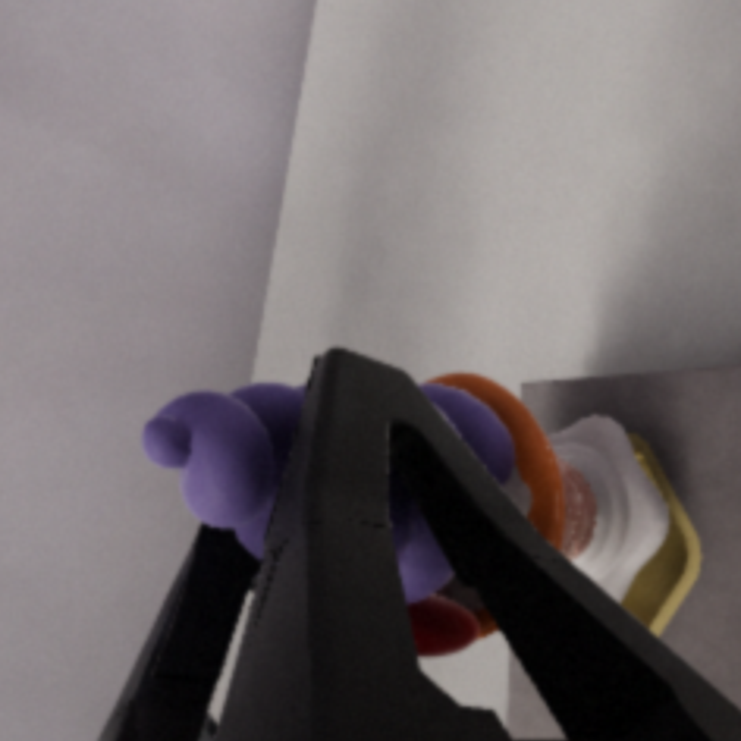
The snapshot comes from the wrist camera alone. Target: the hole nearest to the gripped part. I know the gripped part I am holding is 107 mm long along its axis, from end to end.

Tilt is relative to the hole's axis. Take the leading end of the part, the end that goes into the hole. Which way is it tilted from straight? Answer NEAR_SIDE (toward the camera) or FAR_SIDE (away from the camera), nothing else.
FAR_SIDE

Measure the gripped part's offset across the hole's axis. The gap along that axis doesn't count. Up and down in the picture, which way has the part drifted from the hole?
Up
